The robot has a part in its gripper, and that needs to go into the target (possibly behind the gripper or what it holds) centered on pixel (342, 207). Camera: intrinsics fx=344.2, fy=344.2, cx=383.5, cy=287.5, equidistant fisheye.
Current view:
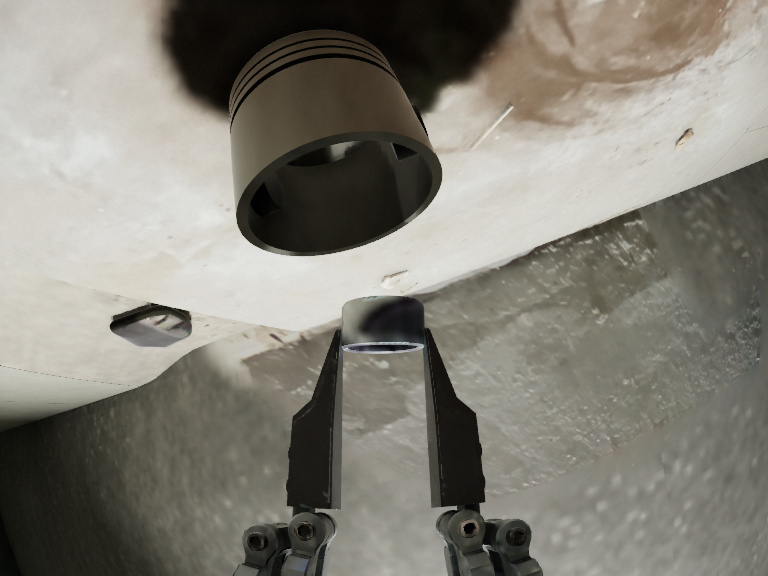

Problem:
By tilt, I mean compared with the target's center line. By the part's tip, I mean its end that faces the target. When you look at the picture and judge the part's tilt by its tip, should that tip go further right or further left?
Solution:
The tip should go further left.
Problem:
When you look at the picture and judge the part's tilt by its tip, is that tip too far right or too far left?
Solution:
The tip is too far right.
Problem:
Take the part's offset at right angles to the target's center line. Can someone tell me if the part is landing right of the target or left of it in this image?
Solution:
It's landing right of it.
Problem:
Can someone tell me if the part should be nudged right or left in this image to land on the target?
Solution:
It should be nudged left.
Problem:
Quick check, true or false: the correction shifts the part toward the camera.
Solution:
True
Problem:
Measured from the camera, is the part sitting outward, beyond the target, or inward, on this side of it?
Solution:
Outward
